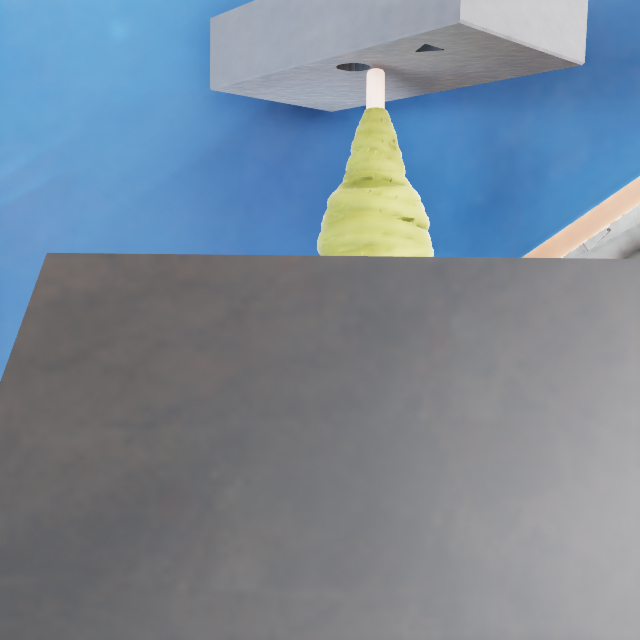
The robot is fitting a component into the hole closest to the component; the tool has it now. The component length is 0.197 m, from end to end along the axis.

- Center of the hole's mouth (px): (353, 67)
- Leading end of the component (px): (375, 71)
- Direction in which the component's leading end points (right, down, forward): [0.02, -1.00, 0.07]
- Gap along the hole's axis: 1 mm
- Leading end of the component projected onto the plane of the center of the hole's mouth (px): (375, 65)
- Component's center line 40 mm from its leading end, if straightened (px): (371, 238)
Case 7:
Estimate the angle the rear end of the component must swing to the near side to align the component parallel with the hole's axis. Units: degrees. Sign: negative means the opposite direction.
-10
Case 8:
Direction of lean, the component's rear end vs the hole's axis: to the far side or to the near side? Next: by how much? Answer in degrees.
Near side, 10°
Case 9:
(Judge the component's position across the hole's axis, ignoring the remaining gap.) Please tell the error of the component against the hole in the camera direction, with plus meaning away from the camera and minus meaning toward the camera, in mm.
-2 mm
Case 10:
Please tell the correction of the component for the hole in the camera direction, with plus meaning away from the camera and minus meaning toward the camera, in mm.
+2 mm
